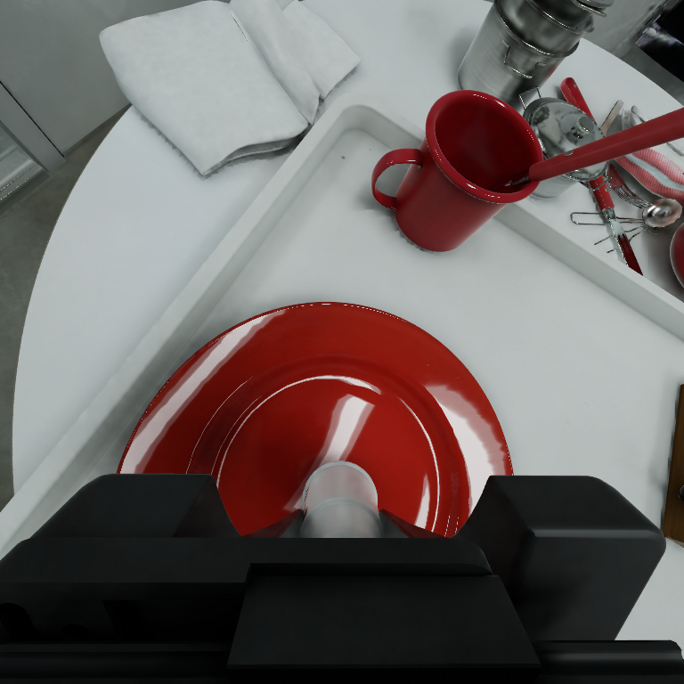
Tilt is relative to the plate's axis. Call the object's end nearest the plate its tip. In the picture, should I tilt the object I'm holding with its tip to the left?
Yes
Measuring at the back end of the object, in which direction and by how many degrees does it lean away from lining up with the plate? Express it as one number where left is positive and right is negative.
+10°
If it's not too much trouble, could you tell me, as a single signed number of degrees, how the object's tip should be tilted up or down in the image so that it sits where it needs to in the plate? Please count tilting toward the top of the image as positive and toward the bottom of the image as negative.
-6°
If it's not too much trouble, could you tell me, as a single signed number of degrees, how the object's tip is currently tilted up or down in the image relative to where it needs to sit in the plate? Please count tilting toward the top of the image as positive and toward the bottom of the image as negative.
+6°
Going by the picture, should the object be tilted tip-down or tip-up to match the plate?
tip-down
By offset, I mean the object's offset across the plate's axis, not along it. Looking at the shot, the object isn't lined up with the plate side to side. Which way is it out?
Left
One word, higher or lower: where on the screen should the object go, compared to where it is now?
lower
